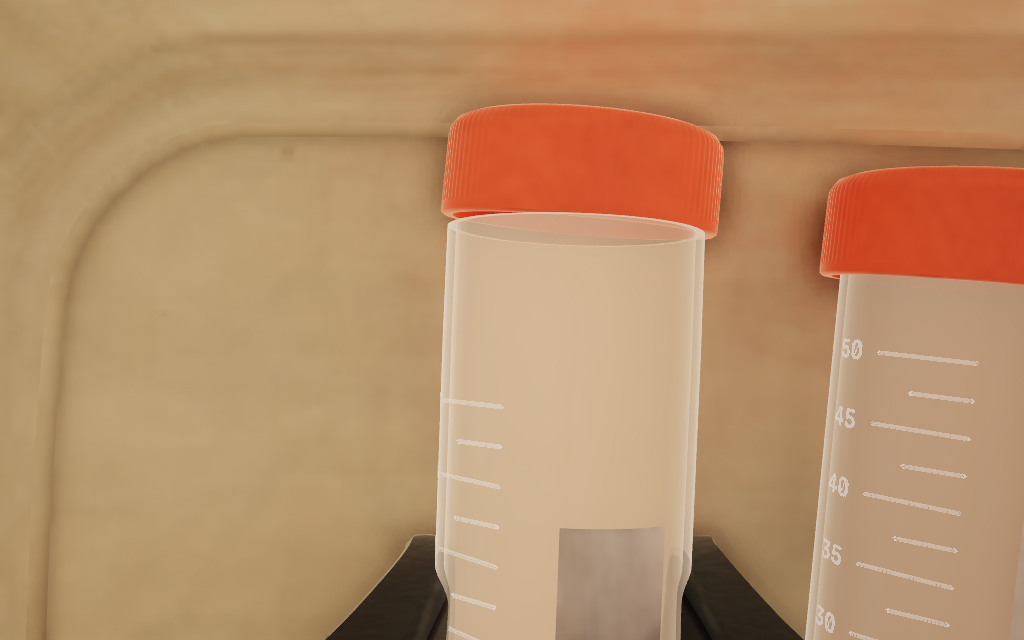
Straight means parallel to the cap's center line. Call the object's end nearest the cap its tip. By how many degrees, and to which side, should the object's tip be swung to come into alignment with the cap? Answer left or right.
3 degrees, right

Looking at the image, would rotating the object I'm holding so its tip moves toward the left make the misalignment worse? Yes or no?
Yes

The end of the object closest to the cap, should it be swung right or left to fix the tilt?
It should be swung right.

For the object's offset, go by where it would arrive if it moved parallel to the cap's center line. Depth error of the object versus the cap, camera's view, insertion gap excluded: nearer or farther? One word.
nearer

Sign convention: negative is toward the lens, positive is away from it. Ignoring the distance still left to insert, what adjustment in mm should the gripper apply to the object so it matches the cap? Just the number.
10.1

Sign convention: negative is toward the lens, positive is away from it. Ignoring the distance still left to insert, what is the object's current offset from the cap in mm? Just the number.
-10.1

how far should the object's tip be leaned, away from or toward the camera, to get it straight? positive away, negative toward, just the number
-4°

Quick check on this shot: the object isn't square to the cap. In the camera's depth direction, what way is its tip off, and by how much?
Away from the camera, 4°

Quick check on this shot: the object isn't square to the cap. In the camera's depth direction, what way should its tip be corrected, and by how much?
Toward the camera, 4°
